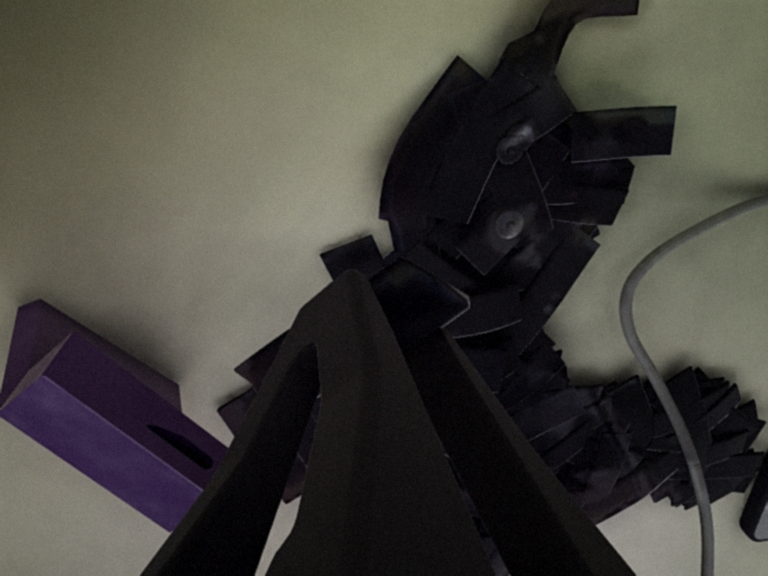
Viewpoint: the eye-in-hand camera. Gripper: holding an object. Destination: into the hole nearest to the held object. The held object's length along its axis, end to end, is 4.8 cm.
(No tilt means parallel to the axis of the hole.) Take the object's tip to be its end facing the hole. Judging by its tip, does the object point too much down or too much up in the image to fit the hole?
up
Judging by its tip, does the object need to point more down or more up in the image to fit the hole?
down
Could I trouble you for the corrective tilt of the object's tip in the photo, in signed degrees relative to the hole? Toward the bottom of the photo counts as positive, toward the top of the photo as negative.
+2°
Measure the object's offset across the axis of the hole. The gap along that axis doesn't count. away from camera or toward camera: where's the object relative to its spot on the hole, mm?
toward camera, 3 mm
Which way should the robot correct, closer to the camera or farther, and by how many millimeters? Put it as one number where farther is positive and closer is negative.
+3 mm
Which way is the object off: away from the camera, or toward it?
toward
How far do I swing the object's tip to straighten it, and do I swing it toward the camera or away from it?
3°, toward the camera
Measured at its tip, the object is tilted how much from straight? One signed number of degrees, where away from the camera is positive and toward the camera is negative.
+3°
